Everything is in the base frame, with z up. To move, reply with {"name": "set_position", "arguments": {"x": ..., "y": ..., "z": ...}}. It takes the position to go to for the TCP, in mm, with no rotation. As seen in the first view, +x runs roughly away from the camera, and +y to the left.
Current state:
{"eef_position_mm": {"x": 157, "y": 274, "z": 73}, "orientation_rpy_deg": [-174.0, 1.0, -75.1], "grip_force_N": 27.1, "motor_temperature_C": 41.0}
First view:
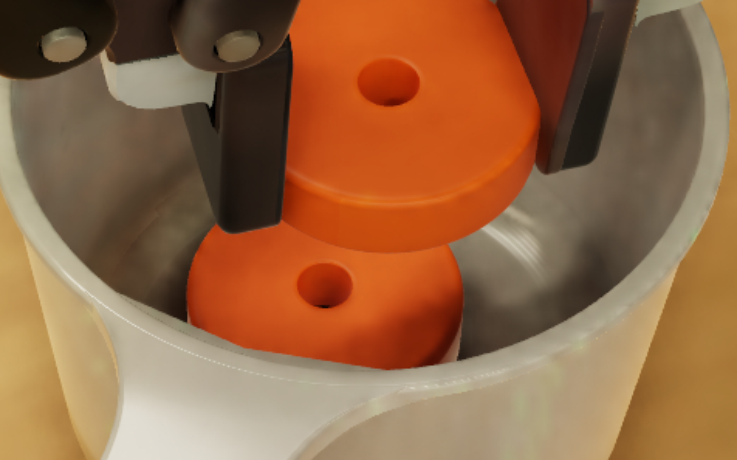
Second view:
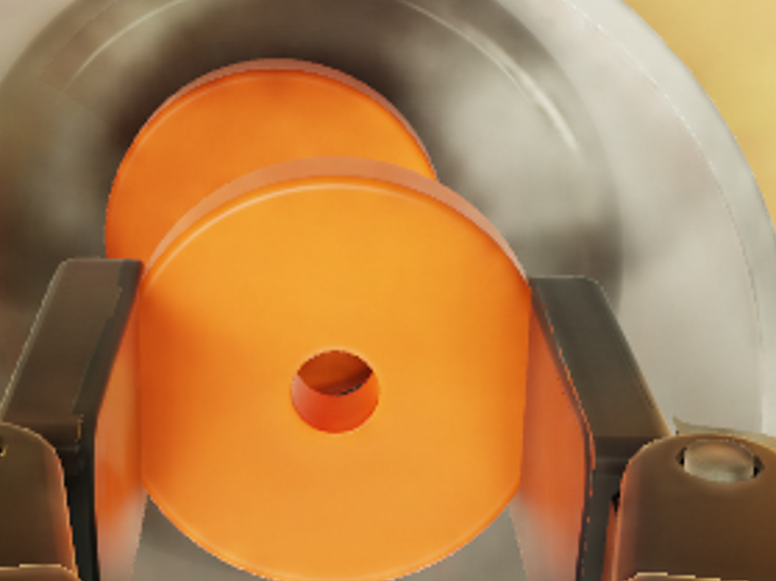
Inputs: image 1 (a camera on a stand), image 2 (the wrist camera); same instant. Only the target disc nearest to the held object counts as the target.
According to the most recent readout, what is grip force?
27.1 N
